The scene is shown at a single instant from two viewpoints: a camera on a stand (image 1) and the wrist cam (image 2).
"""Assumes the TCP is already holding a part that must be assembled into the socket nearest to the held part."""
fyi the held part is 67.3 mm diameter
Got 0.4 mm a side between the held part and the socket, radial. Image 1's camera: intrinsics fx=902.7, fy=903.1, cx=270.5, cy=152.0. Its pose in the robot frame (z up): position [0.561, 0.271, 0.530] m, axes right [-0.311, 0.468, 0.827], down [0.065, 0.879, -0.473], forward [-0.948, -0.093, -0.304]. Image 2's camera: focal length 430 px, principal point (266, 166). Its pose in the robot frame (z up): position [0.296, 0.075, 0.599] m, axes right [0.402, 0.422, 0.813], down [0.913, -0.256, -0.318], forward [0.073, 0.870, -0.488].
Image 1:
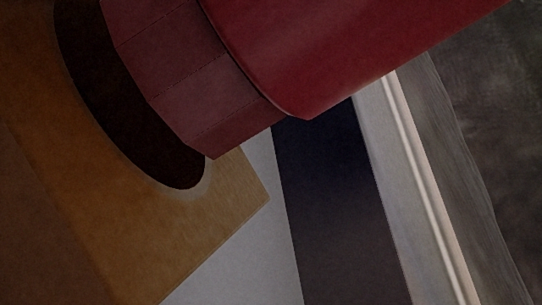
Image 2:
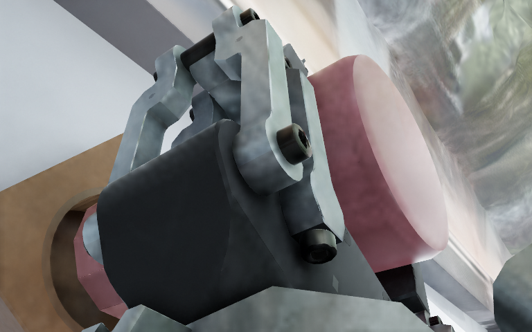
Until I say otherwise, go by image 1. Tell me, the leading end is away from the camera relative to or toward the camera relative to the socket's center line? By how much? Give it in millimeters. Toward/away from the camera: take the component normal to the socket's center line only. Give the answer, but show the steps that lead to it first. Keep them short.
Image 1: leading end at (167, 67), socket at (135, 84)
Image 2: leading end at (134, 254), socket at (119, 261)
Let g be the gap along the axis, d the offset away from image 1's camera, and s the offset downward in image 1
s ≈ 0.8 mm
In image 1 it looks 10.4 mm out along the axis: 0.92 g + 0.39 d = 10.4
In image 2 it looks -1.0 mm across the axis (down is positive): -0.9 d - 0.44 s = -1.0
Solving: g = 11.0 mm, d = 0.7 mm
=> Away, 0.7 mm
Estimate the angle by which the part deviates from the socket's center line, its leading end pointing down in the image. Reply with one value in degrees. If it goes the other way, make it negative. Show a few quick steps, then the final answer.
Leading end at (167, 67)
30 mm back along its center line: (254, 12)
If it were straight, that would be at (253, 13)
The difference has a component of 0.6 px up in the image
At about 3.65 px/mm, that's 0.6 / 3.65 = 0.2 mm
Its rear end leans asin(0.2 / 30) = 0° that way
=> 0
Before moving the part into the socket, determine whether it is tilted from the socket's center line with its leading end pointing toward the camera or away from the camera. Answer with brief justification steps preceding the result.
Leading end at (167, 67)
30 mm back along its center line: (254, 12)
If it were straight, that would be at (253, 13)
The difference has a component of 1.2 px away from the camera
At about 0.88 px/mm, that's 1.2 / 0.88 = 1.4 mm
Its rear end leans asin(1.4 / 30) = 3° that way, so its leading end points toward the camera
=> Toward
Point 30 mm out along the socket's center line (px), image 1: (219, 31)
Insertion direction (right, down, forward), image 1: [-0.83, 0.47, 0.30]
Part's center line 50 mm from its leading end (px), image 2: (213, 223)
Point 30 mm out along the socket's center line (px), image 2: (163, 247)
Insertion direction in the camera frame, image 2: [-0.81, 0.32, 0.49]
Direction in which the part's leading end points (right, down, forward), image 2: [-0.79, 0.35, 0.51]
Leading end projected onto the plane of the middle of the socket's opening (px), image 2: (119, 259)
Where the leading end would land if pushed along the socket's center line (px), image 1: (137, 86)
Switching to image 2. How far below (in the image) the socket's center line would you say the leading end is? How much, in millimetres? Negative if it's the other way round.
-1.0
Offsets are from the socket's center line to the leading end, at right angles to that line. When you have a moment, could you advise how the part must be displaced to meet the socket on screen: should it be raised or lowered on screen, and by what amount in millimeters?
Lowered, 1.0 mm
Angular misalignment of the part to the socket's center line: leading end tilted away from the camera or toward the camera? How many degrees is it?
Away, 1°
